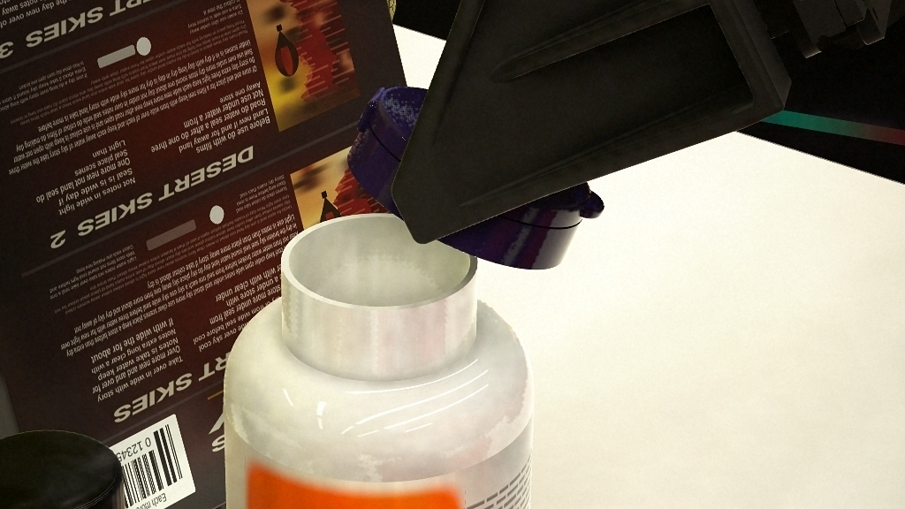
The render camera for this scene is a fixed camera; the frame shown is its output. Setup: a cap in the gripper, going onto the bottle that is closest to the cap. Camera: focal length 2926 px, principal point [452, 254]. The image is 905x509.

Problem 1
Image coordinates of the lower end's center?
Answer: [456, 206]
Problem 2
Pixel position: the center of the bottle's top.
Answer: [379, 260]
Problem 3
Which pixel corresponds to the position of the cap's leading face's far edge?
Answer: [449, 162]
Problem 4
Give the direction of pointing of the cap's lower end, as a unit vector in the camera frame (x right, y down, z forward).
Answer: [-0.42, 0.84, 0.33]
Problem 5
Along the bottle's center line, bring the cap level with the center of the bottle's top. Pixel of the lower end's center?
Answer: [455, 267]
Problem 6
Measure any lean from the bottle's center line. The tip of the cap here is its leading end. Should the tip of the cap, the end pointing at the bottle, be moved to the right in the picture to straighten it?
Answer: Yes
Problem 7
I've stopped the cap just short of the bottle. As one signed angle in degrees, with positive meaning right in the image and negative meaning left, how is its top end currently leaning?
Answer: 24°
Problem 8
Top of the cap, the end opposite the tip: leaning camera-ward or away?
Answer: Away
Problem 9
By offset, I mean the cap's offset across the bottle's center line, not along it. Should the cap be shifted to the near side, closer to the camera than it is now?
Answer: No
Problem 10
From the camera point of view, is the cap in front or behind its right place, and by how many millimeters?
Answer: In front, 2.3 mm
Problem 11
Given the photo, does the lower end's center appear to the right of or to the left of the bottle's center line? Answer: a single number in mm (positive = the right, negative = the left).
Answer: +15.1
